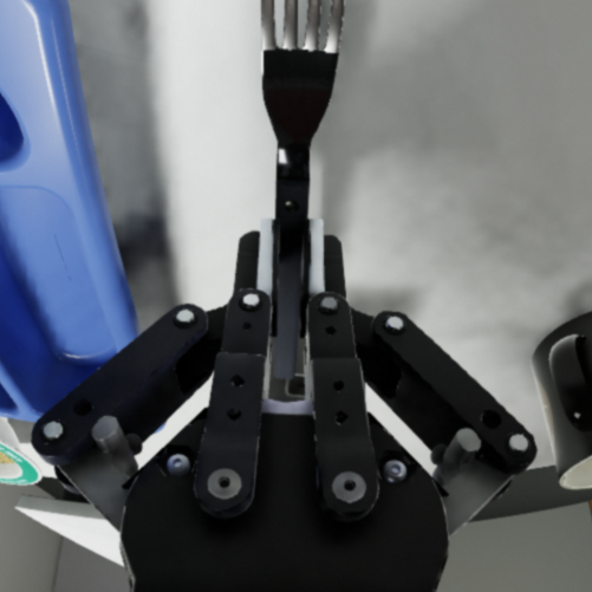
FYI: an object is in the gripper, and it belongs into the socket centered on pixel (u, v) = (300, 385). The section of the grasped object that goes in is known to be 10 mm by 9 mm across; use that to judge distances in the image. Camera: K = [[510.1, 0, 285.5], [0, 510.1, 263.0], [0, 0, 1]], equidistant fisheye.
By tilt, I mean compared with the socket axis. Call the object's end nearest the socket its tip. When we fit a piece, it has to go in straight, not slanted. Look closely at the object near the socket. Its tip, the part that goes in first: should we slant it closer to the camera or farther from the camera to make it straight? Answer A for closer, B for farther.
B
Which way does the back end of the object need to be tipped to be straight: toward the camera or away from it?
The back end needs to be tipped toward the camera.
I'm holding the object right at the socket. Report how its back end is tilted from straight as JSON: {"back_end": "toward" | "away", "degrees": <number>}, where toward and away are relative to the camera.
{"back_end": "away", "degrees": 4}
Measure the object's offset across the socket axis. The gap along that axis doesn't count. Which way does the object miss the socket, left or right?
left
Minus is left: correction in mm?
8.0 mm
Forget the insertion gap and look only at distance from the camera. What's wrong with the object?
Too far from the camera.
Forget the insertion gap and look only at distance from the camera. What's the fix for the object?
Move it toward the camera.
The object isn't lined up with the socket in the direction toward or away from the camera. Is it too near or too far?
Too far
